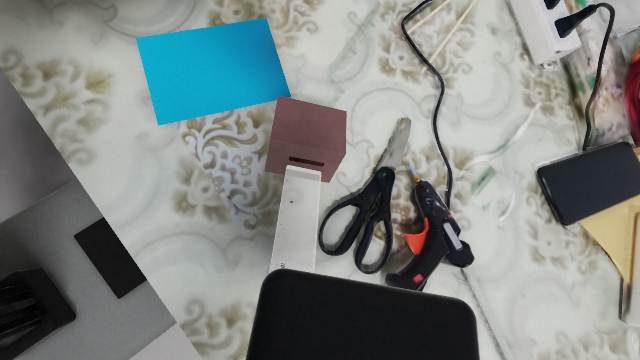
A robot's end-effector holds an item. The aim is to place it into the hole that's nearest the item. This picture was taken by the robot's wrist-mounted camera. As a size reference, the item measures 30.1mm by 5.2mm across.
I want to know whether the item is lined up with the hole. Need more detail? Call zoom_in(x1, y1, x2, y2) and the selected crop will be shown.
zoom_in(200, 100, 380, 280)
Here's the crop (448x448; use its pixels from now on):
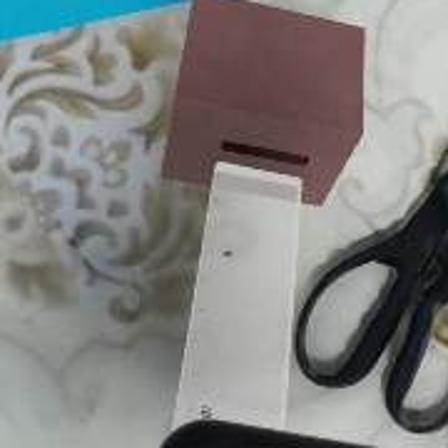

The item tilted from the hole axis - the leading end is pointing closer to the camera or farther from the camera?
farther

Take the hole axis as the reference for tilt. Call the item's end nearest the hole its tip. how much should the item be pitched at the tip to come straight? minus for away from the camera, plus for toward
+5°

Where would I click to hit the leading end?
[258, 173]

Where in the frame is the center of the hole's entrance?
[265, 153]

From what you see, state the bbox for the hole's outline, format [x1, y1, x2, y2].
[220, 140, 310, 166]

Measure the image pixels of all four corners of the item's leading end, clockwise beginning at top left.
[216, 160], [302, 178], [299, 186], [214, 169]

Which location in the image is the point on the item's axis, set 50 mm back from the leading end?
[243, 302]

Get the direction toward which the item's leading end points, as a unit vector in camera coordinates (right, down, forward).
[0.06, -0.81, 0.59]

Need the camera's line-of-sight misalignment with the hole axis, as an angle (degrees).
56°

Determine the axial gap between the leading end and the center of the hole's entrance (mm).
8.2 mm

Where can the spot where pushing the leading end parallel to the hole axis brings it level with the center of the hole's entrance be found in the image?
[260, 154]
